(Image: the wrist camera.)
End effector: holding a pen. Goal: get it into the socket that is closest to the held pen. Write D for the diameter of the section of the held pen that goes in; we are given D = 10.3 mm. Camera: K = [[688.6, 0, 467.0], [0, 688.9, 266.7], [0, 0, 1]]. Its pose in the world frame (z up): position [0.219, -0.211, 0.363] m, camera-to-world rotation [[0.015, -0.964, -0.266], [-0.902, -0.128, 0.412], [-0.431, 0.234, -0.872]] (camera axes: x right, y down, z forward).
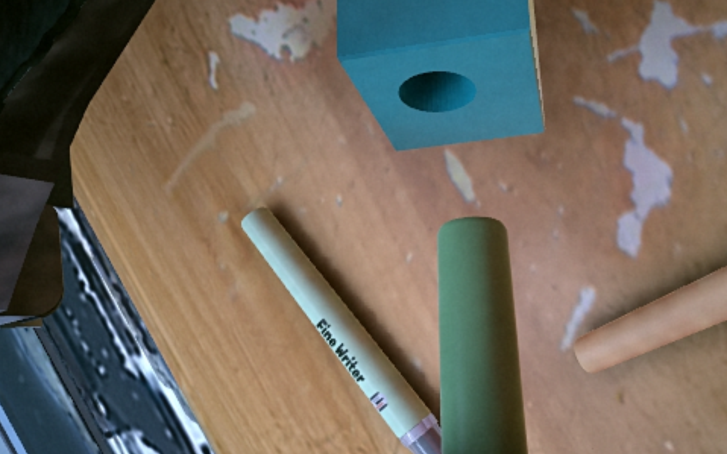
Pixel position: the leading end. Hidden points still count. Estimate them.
(472, 226)

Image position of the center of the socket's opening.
(437, 92)

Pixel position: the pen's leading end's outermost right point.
(507, 224)

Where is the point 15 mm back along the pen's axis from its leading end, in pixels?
(478, 337)

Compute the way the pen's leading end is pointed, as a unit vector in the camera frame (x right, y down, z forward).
[-0.05, -0.95, 0.30]

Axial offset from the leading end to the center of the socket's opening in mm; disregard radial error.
23.0 mm

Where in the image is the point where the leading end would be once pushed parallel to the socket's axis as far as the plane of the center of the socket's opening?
(463, 73)

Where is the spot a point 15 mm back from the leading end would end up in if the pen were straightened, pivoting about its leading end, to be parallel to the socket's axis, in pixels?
(478, 338)

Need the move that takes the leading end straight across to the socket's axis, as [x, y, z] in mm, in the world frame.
[-2.8, 5.2, -2.0]

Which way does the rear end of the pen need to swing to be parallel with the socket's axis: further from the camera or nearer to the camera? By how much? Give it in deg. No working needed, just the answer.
1° further

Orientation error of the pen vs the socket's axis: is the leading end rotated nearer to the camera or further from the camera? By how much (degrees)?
1° further

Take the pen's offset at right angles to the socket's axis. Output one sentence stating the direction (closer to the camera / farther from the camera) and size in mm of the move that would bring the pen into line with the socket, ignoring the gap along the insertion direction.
Move it 4.9 mm farther from the camera.

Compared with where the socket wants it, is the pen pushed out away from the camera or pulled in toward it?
Pulled in

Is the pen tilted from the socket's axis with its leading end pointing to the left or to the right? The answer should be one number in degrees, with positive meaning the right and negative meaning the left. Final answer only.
0

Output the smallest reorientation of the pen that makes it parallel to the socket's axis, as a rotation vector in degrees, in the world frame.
[0, -1, 0]

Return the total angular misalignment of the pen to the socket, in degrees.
1
